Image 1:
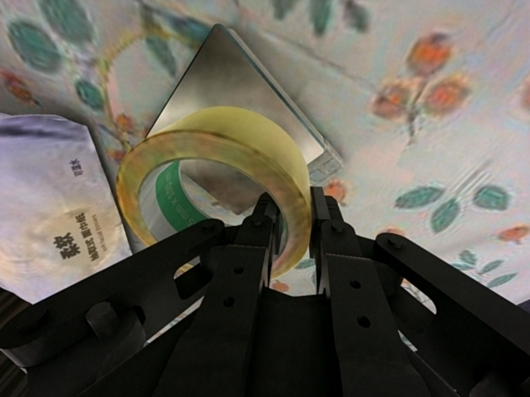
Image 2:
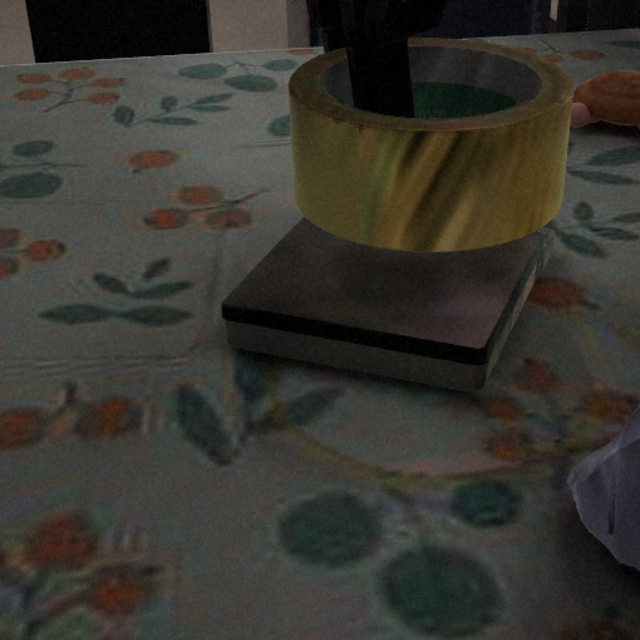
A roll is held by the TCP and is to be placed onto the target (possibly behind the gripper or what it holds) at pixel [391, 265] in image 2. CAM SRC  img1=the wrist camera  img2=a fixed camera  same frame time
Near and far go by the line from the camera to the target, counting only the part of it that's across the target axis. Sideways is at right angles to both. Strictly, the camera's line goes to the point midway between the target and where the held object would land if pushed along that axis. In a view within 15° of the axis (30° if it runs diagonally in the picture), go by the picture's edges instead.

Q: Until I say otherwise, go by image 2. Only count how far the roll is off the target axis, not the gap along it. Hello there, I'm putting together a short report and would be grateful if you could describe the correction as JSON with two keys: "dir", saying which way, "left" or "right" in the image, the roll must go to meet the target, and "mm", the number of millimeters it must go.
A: {"dir": "left", "mm": 13}
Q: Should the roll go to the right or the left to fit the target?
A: It should go to the left.
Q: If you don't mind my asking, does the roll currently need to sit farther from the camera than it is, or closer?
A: closer
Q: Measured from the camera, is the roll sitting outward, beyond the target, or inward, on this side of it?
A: Outward
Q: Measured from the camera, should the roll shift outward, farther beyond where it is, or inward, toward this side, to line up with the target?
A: Inward
